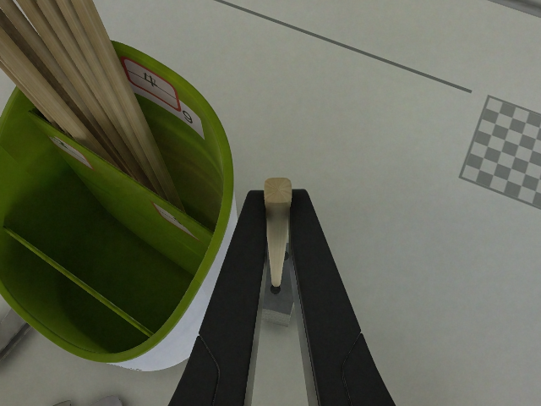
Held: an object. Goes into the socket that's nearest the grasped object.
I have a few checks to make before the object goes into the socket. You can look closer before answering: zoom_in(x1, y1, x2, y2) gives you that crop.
zoom_in(220, 230, 320, 330)
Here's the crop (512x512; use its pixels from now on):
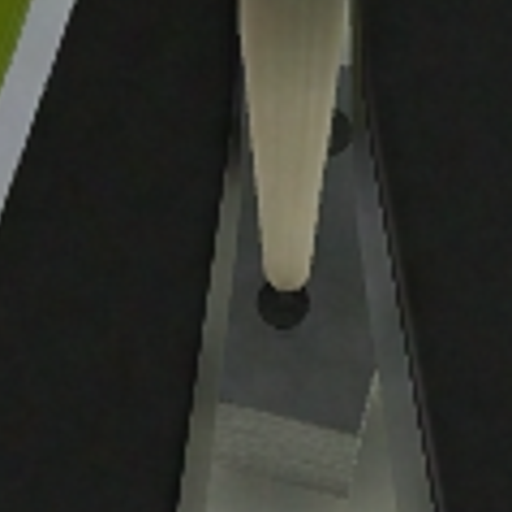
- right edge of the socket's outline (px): (309, 302)
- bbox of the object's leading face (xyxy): [264, 245, 309, 291]
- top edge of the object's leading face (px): (287, 245)

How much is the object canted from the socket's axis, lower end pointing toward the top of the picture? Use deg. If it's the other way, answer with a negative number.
7

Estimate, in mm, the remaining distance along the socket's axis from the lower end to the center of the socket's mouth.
Can't tell exactly from nearly end-on: about 0 to 11 mm. A look from the side would settle it.

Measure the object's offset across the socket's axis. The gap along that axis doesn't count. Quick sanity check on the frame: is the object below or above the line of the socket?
Above

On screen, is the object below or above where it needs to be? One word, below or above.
above

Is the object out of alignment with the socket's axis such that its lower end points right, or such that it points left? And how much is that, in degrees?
1° right

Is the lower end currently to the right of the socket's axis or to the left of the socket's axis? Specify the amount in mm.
0 mm
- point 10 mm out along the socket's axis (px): (283, 282)
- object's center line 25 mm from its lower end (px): (287, 244)
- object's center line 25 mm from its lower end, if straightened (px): (290, 212)
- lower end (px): (287, 268)
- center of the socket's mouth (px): (282, 302)
